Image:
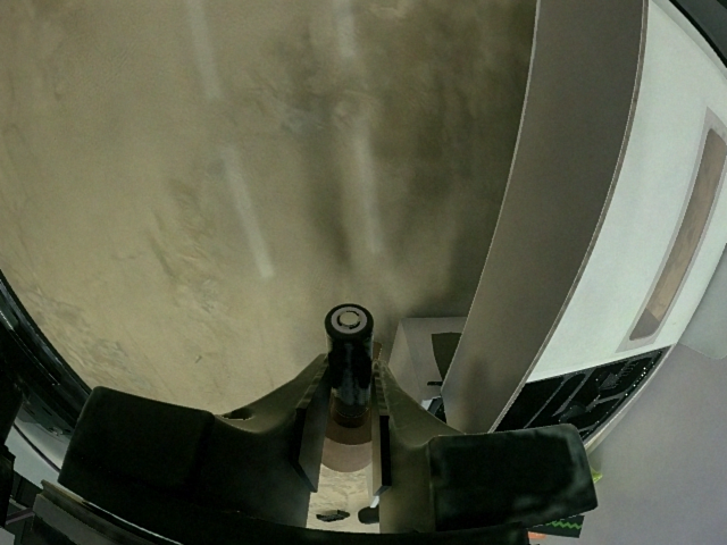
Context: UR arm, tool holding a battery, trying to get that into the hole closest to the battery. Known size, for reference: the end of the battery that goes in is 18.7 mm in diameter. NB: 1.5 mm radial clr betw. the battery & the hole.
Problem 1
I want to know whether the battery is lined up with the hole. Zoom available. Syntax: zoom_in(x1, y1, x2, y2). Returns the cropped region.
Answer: zoom_in(260, 260, 440, 440)
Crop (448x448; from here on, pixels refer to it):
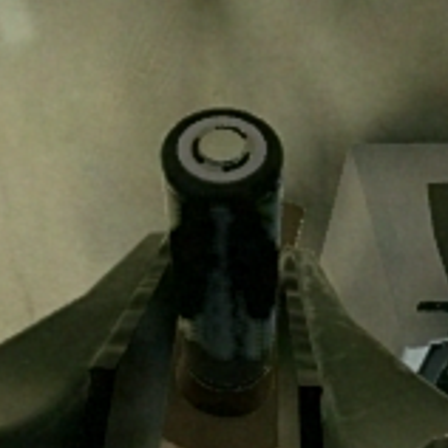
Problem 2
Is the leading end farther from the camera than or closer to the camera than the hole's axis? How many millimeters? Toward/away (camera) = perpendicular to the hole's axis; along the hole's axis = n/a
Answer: 0.4 mm closer
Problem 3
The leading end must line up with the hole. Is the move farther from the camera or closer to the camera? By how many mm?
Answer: 0.4 mm farther
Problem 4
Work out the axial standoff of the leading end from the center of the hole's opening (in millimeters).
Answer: 8.7
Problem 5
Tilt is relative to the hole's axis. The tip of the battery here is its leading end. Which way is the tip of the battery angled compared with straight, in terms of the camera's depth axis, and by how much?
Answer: Away from the camera, 6°
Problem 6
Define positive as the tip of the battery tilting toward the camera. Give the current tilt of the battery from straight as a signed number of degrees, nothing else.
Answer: -6
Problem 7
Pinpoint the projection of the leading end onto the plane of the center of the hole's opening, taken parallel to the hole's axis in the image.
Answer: [224, 376]
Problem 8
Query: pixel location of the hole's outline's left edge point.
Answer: [176, 366]
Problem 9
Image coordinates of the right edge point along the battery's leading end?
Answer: [272, 360]
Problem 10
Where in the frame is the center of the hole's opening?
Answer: [225, 375]
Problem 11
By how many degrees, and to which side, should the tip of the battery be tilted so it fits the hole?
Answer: 5° to the left
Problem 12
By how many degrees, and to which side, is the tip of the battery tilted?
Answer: 5° to the right
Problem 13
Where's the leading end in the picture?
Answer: [228, 355]
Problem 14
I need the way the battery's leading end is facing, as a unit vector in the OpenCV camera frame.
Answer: [-0.02, 0.78, 0.63]
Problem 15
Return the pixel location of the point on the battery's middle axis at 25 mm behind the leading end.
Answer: [226, 293]
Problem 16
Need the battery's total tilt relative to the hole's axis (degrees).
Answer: 8
